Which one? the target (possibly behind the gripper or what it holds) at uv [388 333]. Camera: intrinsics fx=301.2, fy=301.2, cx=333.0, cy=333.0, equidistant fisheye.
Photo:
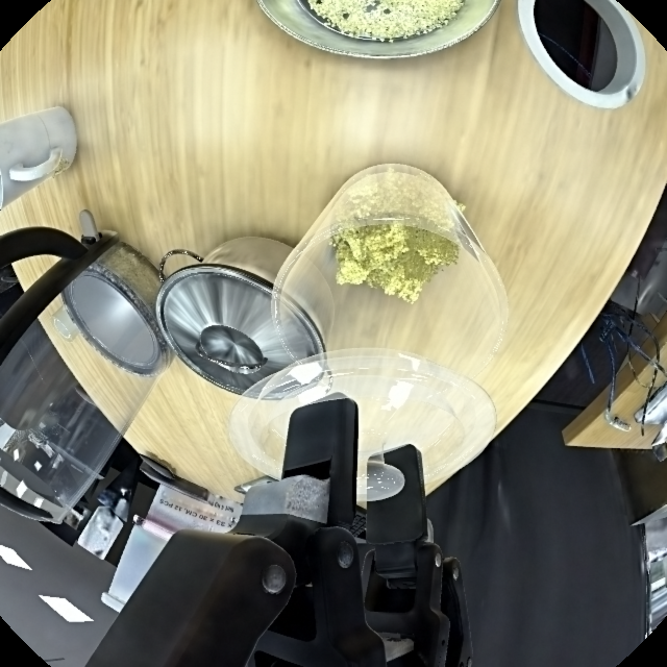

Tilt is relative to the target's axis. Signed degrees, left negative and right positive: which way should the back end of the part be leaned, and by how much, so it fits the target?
-9°

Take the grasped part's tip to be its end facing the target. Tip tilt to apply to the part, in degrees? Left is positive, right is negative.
-9°

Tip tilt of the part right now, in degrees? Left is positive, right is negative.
+9°

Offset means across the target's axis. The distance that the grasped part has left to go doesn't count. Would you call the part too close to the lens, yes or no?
No

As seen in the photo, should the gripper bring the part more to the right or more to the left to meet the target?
It should bring it more to the right.

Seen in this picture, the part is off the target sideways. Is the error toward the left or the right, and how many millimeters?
Toward the left, 5.8 mm
